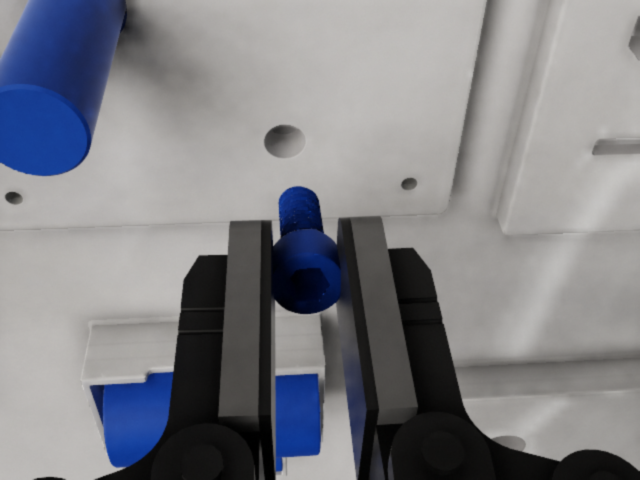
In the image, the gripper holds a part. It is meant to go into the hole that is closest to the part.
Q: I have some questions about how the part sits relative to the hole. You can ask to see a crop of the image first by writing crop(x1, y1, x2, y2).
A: crop(150, 40, 440, 330)
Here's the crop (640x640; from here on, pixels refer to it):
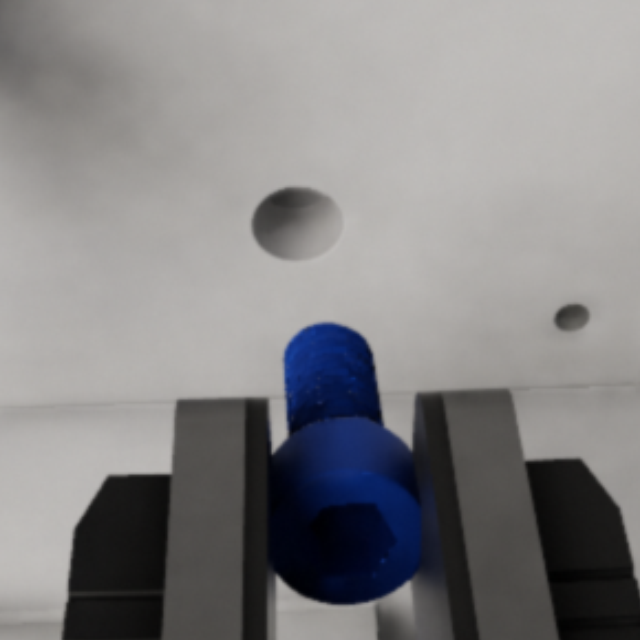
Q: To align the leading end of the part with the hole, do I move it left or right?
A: left
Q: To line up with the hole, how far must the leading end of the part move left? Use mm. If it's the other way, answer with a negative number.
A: 1.9
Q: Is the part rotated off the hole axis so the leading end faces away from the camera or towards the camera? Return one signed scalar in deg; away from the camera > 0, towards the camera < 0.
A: 11
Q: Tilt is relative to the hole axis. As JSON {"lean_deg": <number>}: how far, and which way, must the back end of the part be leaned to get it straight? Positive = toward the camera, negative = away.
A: {"lean_deg": -11}
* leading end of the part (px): [328, 359]
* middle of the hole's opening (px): [298, 225]
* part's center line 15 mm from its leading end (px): [337, 448]
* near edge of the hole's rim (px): [294, 188]
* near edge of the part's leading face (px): [325, 319]
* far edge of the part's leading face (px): [331, 398]
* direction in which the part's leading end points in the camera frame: [-0.08, -0.53, 0.85]
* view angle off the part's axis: 29°
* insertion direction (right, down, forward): [-0.08, -0.69, 0.72]
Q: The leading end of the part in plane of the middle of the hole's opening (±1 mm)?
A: no
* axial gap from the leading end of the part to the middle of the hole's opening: 20.7 mm
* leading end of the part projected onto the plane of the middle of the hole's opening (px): [316, 224]
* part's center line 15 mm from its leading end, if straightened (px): [338, 476]
